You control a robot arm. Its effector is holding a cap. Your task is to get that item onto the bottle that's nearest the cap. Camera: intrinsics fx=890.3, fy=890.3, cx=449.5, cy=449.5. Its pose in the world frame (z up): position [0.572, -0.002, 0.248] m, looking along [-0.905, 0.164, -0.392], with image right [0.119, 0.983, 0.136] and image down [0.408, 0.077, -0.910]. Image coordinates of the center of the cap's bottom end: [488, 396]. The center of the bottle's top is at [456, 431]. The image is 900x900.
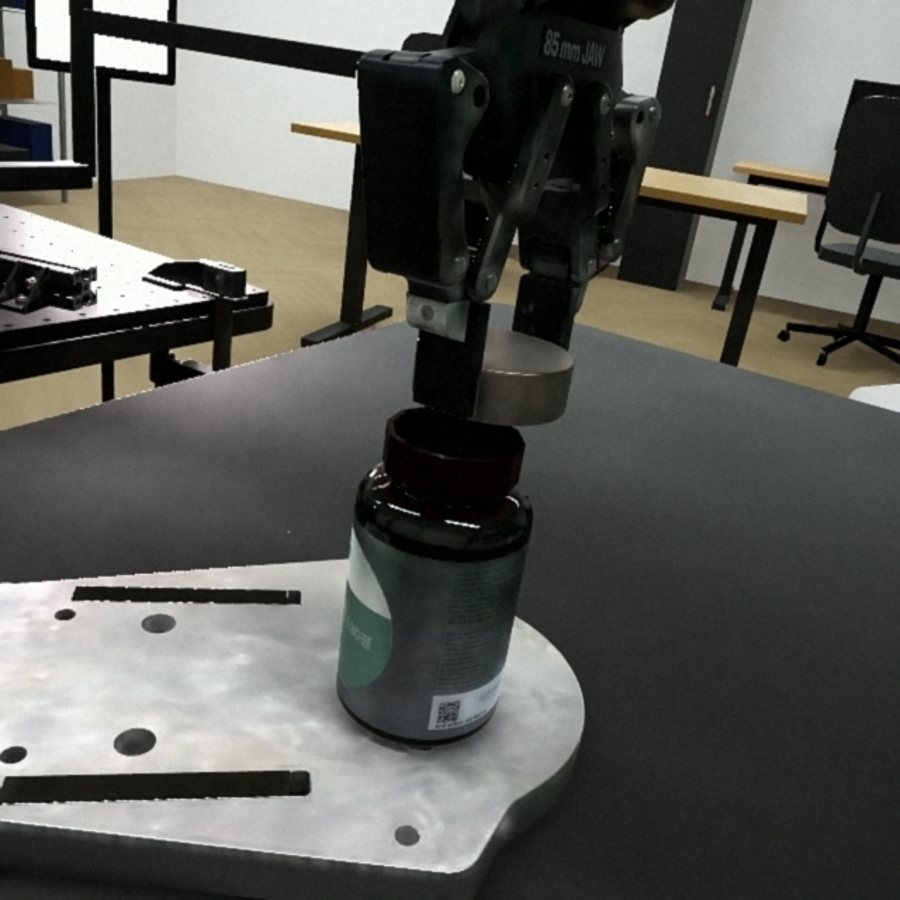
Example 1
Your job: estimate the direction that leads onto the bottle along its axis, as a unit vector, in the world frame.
[0.00, 0.00, -1.00]
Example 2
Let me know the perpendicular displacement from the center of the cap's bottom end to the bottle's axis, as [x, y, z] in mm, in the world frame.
[9.1, -11.2, 0.0]
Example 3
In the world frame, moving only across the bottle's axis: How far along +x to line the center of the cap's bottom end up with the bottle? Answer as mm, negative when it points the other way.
9
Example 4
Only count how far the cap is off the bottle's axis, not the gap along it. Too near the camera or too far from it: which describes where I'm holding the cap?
Too far from it.
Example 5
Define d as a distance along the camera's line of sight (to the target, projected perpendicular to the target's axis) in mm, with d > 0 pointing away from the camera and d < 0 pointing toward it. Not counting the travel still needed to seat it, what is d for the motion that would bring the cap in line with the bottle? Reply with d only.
-11
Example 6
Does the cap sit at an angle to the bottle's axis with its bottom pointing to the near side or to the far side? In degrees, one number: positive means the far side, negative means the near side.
-0.6
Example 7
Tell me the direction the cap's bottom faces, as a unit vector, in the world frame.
[0.01, 0.00, -1.00]
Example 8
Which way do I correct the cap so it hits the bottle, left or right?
left
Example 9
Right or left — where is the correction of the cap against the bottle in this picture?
Left
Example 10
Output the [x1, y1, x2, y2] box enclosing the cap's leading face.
[411, 371, 565, 426]
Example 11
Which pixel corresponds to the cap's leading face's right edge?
[565, 408]
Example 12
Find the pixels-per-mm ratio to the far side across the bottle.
1.1
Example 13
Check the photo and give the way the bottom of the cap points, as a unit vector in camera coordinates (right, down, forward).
[-0.13, 0.91, 0.38]
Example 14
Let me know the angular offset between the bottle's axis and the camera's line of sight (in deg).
68.2
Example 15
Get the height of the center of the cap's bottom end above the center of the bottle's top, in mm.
10
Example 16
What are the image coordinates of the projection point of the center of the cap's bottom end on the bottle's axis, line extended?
[460, 403]
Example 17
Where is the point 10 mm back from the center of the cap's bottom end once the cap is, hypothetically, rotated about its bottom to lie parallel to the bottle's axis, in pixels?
[492, 369]
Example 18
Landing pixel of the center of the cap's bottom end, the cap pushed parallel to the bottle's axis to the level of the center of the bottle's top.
[483, 424]
